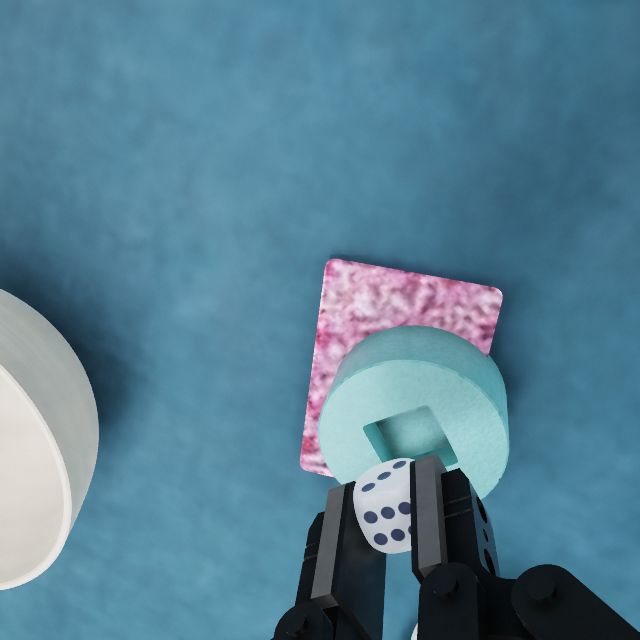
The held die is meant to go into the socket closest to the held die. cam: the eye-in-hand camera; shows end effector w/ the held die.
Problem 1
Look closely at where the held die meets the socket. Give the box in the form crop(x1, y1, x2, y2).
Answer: crop(310, 360, 550, 600)
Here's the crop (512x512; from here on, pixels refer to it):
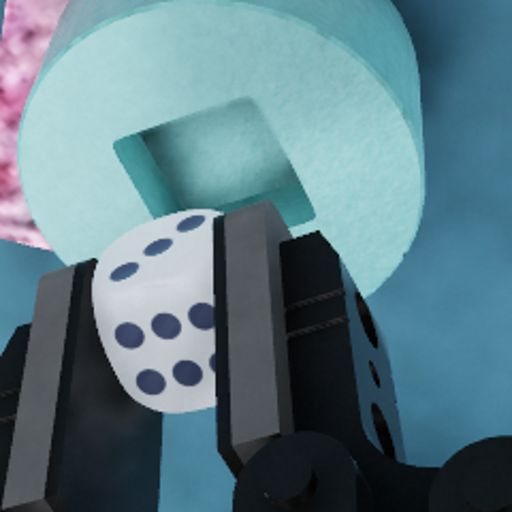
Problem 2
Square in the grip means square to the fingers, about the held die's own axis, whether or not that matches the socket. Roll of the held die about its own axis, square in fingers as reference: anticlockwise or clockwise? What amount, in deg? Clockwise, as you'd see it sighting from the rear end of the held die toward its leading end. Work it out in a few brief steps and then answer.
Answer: Across its leading end, its midline runs from (129, 288) to (256, 252)
Square in the fingers, that would run from (130, 290) to (255, 249)
So it's rolled about 2° clockwise
Answer: Clockwise, 2°
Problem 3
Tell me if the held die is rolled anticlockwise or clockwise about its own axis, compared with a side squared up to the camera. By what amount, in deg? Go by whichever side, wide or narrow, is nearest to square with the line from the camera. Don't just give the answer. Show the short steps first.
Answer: Across its leading end, its midline runs from (129, 288) to (256, 252)
Square to the camera, that would run from (124, 256) to (260, 284)
So it's rolled about 31° anticlockwise
Answer: Anticlockwise, 31°
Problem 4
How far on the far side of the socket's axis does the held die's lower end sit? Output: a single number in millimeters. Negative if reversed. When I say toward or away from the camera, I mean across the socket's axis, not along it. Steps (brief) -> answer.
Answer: Leading end at (192, 270), socket at (214, 180)
Gap along the axis ≈ 20.2 mm
Pushed straight in, it lands at (207, 178)
Its miss has a component of 0.6 px nearer to the camera
Scale that way ≈ 5.79 px/mm
Offset = 0.6 / 5.79 = 0.1 mm
Answer: -0.1
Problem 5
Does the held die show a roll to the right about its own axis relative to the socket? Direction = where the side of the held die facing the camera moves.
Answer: Yes
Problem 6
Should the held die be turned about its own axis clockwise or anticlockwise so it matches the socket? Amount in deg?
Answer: Anticlockwise, 3°
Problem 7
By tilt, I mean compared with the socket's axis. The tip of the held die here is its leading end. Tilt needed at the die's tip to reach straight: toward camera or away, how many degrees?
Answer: Toward, 9°
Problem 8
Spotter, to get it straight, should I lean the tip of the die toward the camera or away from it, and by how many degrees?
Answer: Toward the camera, 9°
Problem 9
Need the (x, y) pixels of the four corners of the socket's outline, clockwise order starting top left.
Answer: (108, 141), (252, 92), (321, 218), (178, 261)
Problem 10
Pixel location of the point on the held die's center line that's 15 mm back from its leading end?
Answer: (181, 335)
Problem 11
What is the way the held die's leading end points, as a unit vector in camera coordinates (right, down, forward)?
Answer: [0.20, -0.28, 0.94]
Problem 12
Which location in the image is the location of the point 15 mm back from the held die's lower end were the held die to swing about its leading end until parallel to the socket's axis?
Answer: (178, 351)
